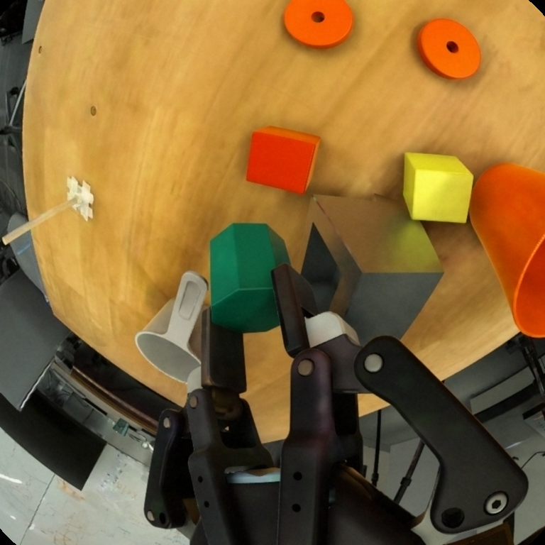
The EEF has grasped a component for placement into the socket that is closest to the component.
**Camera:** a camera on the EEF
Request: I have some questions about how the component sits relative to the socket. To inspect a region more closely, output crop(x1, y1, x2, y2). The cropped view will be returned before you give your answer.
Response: crop(170, 170, 380, 380)
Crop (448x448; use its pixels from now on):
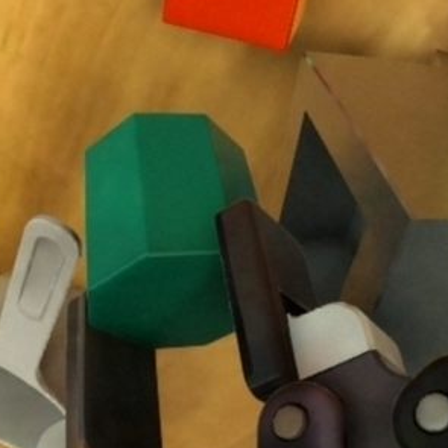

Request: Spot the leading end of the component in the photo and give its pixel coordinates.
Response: [253, 230]

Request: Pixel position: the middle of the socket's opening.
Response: [310, 233]

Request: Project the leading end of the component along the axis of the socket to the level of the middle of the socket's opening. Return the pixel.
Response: [307, 230]

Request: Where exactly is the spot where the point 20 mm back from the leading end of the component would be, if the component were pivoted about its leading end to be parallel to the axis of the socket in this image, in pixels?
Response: [164, 231]

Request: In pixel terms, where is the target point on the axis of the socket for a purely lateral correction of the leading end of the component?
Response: [255, 233]

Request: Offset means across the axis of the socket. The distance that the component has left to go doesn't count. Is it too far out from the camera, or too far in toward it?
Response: Too far out from the camera, 2 mm.

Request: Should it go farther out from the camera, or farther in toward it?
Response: Farther in toward the camera, 2 mm.

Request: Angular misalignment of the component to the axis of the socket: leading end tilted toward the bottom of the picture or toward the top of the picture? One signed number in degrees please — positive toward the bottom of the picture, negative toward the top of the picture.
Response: -1

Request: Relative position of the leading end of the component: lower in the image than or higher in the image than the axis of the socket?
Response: higher

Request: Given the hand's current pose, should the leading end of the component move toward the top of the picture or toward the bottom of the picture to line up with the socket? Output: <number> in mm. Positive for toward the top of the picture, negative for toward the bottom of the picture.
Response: -1

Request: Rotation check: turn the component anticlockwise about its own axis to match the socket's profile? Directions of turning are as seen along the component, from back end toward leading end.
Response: yes

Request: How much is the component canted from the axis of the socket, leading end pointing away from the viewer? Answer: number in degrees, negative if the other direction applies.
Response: 3

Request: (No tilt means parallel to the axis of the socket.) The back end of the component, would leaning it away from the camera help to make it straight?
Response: Yes

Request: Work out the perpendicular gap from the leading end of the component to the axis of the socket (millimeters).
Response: 2
